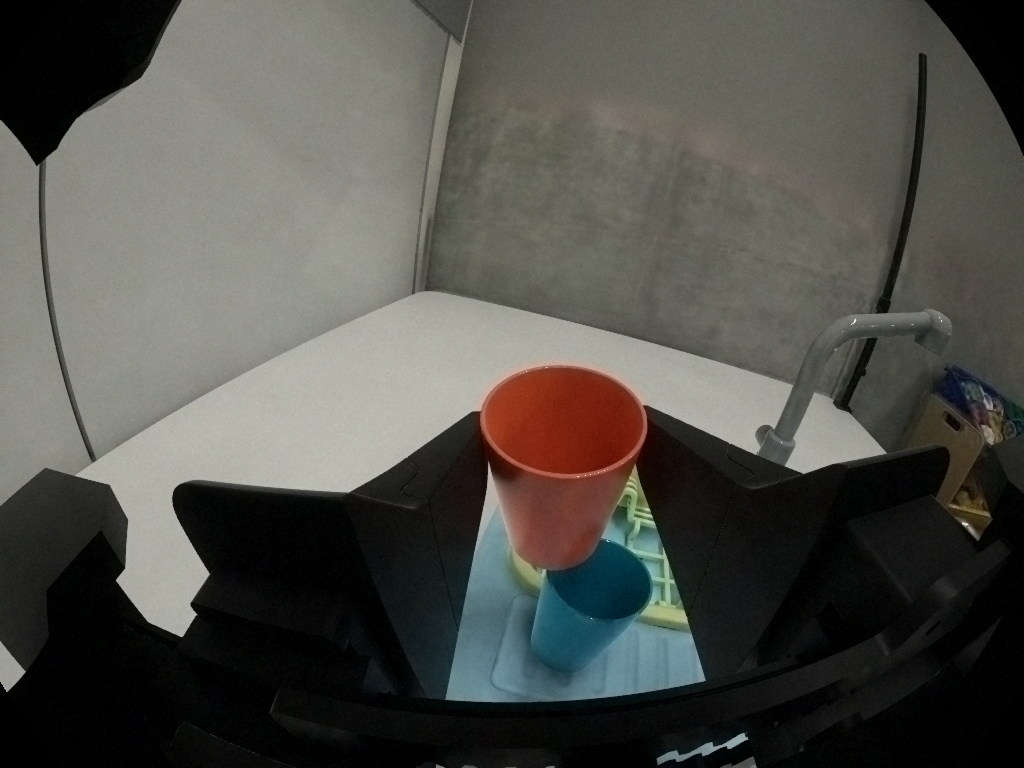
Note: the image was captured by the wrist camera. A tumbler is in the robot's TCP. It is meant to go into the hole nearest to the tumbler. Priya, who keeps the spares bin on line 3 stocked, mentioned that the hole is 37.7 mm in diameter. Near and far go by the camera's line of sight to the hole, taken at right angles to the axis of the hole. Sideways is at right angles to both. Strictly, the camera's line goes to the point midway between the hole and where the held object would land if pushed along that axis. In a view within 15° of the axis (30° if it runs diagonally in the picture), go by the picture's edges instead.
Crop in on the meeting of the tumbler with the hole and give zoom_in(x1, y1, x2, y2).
zoom_in(380, 350, 740, 710)
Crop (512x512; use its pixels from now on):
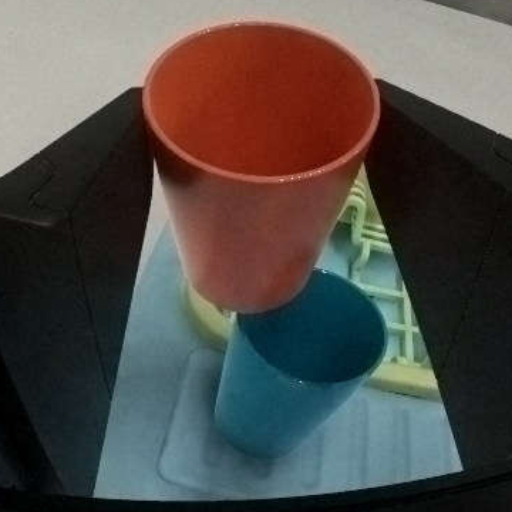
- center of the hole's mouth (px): [314, 321]
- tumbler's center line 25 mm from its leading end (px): [253, 192]
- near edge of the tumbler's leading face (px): [223, 310]
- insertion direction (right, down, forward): [-0.17, 0.89, 0.42]
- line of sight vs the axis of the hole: 42.8°
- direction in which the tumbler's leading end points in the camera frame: [0.03, 0.80, 0.60]
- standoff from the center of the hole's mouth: 16.7 mm
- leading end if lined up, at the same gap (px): [335, 279]
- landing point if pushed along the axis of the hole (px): [232, 301]
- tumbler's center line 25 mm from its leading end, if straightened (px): [274, 175]
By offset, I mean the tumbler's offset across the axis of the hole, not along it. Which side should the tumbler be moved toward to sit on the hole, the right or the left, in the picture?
right
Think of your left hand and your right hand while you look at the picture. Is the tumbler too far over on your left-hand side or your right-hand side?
It's too far over on the left-hand side.
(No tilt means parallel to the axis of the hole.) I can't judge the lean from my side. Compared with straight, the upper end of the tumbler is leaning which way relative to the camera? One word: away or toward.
toward
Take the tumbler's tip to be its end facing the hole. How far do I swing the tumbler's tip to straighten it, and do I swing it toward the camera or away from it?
15.2°, toward the camera
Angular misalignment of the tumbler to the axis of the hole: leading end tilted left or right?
right
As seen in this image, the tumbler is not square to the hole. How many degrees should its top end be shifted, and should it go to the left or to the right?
5.1 degrees, to the right
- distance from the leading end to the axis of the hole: 21.9 mm
